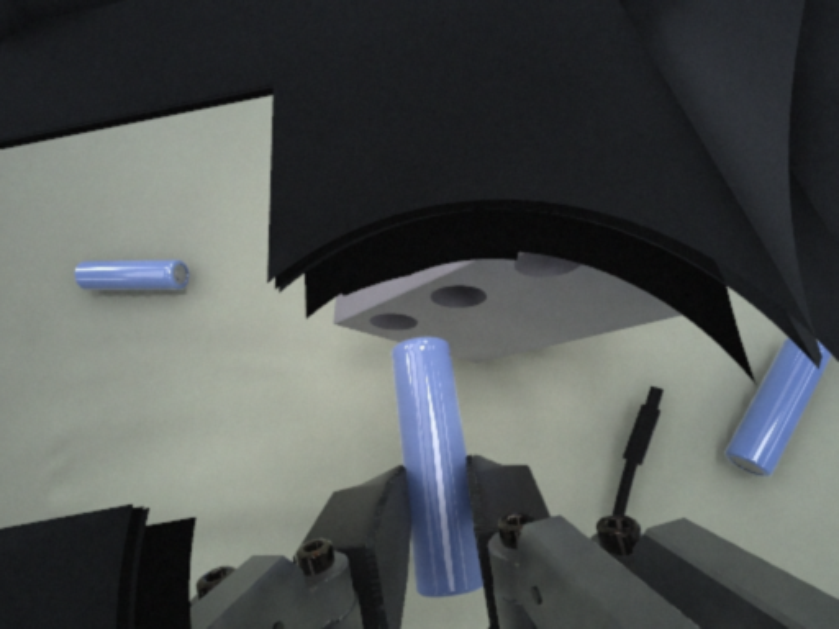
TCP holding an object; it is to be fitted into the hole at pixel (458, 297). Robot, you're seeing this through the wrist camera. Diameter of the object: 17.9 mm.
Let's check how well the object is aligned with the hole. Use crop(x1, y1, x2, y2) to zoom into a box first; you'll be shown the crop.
crop(140, 130, 590, 580)
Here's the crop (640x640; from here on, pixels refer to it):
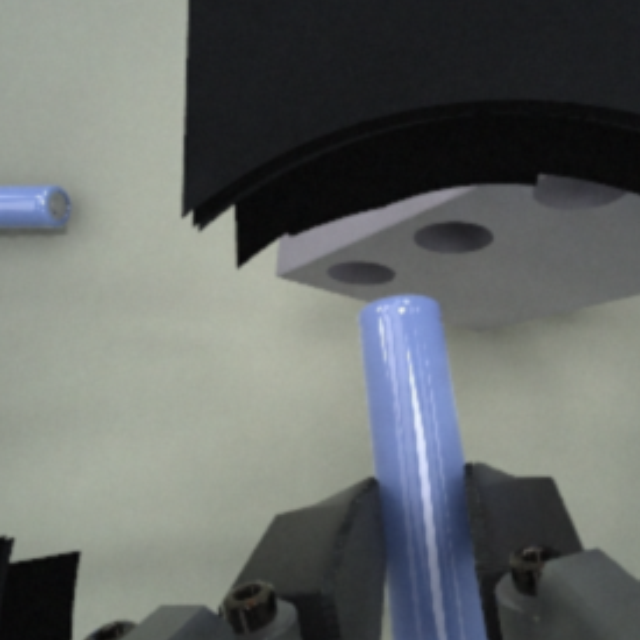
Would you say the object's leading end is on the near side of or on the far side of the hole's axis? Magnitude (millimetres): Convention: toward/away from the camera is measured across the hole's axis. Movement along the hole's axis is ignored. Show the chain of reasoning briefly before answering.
Leading end at (398, 308), hole at (453, 238)
Gap along the axis ≈ 21.1 mm
Pushed straight in, it lands at (400, 218)
Its miss has a component of 19.2 px to the near side
Scale that way ≈ 1.73 px/mm
Offset = 19.2 / 1.73 = 11.1 mm
Final answer: near side, 11.1 mm
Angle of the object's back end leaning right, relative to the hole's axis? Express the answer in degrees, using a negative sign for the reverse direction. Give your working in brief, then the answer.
Leading end at (398, 308)
50 mm back along its center line: (432, 561)
If it were straight, that would be at (391, 563)
The difference has a component of 41.1 px right
At about 5.36 px/mm, that's 41.1 / 5.36 = 7.7 mm
Its back end leans asin(7.7 / 50) = 9° that way, so its leading end points left
Final answer: 9
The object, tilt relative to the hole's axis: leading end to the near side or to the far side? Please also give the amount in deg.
far side, 2°
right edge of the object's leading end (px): (439, 302)
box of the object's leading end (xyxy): [356, 292, 439, 321]
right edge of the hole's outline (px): (493, 238)
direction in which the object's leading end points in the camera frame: [-0.13, -0.91, 0.39]
